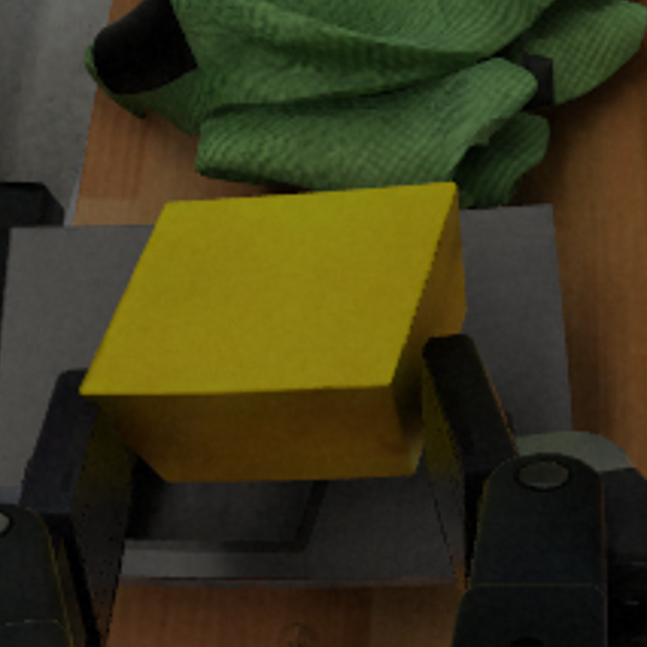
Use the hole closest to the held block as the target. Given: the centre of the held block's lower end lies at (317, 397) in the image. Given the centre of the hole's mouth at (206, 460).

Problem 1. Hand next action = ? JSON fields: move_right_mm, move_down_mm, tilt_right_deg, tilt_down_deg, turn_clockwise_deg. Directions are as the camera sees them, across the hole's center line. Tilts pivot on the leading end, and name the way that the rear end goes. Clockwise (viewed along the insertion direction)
{"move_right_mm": -21.6, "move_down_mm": 6.9, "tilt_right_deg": 3, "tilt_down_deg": 8, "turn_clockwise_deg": 0}

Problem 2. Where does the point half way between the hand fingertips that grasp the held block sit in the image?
(271, 412)

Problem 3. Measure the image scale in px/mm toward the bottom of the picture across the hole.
5.5

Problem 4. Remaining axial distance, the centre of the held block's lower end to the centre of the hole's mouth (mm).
Can't tell exactly when looking along the axis: probably 15 to 36 mm. A side view would settle it.

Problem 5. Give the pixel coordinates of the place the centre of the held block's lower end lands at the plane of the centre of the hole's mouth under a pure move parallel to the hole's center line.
(329, 420)

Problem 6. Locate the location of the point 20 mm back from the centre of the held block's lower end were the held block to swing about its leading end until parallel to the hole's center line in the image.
(303, 369)

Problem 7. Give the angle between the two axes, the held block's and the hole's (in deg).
8.5°
